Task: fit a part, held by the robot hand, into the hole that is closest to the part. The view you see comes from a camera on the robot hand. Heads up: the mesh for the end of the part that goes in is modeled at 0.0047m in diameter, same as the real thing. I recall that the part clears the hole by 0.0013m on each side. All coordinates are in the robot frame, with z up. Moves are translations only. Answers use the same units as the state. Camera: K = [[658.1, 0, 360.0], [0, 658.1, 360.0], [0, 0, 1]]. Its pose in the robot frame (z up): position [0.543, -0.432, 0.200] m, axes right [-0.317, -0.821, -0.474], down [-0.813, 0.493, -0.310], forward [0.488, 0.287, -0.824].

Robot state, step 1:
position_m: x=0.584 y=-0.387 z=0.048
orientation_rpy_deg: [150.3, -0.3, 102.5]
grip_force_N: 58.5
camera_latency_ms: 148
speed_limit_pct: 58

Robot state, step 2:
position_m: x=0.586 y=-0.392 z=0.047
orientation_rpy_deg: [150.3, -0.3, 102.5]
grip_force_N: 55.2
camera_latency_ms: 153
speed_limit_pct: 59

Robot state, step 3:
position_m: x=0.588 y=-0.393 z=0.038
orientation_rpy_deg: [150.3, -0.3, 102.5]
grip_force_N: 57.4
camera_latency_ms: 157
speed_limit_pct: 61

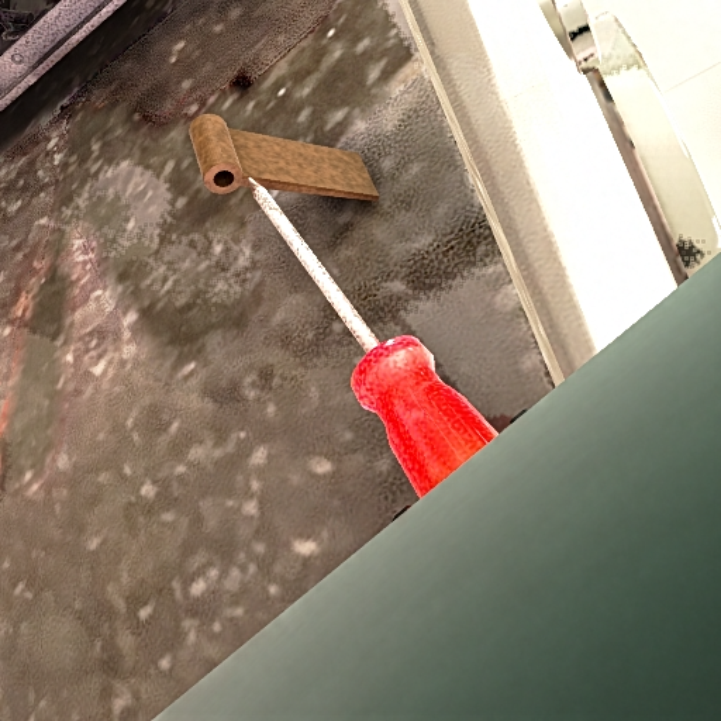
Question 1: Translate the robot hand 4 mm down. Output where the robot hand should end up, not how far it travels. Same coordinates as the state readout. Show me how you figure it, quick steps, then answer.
Now at x=0.588 y=-0.393 z=0.038
Move by x=0.000 y=0.000 z=-0.004
x: 0.588 + 0.000 = 0.588
y: -0.393 + 0.000 = -0.393
z: 0.038 - 0.004 = 0.034
=> x=0.588 y=-0.393 z=0.034
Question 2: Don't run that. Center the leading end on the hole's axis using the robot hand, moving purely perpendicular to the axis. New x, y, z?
x=0.588 y=-0.386 z=0.043
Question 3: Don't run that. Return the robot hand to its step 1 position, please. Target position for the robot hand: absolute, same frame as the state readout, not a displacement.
x=0.584 y=-0.387 z=0.048
